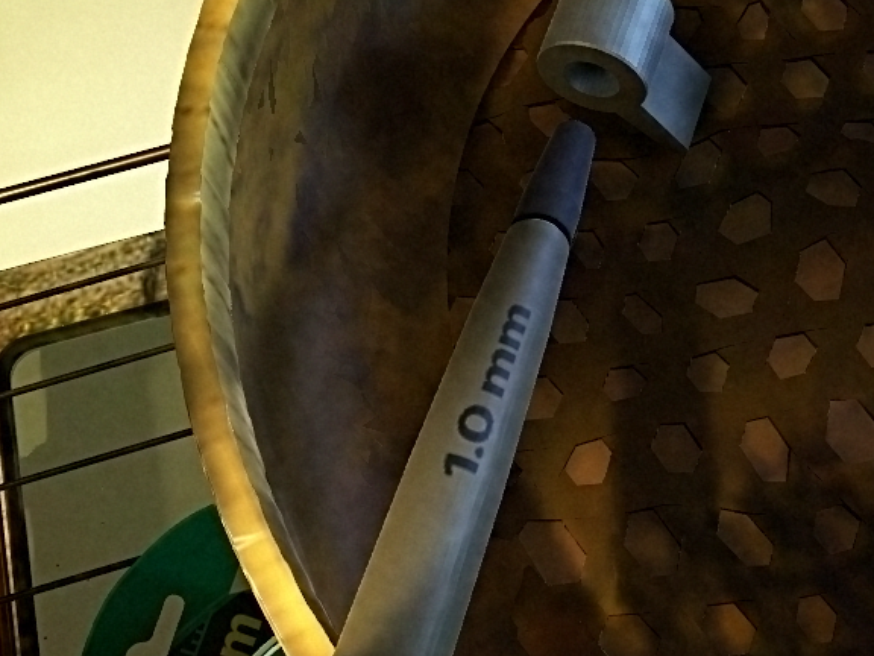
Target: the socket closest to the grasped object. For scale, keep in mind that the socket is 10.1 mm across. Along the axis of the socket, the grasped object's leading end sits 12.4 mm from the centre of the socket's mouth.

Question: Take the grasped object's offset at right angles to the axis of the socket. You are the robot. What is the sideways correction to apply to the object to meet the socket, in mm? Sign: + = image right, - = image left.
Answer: -0.7 mm

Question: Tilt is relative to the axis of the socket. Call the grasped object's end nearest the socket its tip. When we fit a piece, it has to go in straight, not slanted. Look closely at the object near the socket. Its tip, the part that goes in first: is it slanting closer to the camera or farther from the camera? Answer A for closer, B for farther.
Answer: B

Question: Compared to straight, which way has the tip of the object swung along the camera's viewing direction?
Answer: Away from the camera

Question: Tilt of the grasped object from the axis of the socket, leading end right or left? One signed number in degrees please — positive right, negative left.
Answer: -1

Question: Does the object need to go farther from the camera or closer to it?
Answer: Farther from the camera, by 2.4 mm.

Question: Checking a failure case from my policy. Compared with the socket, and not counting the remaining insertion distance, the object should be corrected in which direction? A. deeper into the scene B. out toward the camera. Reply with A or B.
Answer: A

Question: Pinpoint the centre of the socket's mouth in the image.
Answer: (591, 79)

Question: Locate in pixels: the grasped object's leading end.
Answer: (575, 136)

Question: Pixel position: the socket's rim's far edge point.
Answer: (586, 93)

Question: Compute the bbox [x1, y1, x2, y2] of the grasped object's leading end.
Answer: [553, 118, 596, 153]

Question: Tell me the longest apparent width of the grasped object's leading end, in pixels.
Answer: 44 px

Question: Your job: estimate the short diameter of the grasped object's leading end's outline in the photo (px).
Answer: 33 px

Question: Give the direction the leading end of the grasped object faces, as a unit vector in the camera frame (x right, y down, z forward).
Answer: [0.22, -0.68, 0.70]

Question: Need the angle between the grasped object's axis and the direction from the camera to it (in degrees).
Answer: 41°

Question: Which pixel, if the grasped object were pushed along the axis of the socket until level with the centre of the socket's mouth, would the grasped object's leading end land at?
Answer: (597, 74)
